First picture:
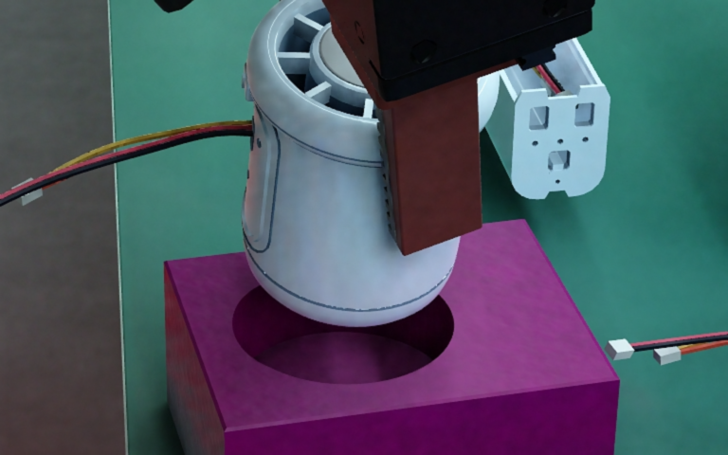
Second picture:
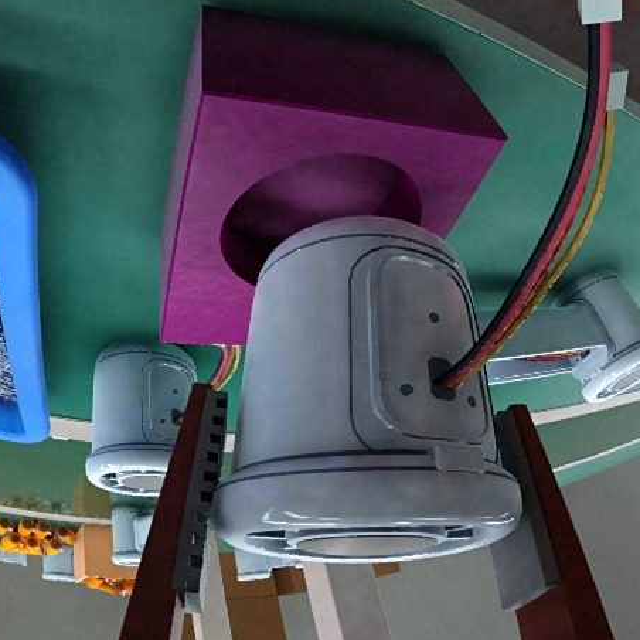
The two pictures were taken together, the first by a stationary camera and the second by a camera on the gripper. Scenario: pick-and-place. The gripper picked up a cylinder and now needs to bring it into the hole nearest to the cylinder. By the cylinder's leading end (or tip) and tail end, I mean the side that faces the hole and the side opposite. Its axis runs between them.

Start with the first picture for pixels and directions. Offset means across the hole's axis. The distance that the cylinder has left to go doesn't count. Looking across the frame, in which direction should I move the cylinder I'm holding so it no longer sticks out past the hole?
To the left.
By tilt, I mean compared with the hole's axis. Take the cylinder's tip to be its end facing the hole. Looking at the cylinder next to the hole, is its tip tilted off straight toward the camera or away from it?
Its tip is tilted off away from the camera.
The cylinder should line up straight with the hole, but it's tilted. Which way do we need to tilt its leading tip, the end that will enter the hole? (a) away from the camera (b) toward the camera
b
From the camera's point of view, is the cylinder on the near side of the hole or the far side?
The far side.
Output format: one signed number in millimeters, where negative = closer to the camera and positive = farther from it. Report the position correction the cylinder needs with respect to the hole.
-9
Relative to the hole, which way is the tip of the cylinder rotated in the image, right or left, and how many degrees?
Left, 5 degrees
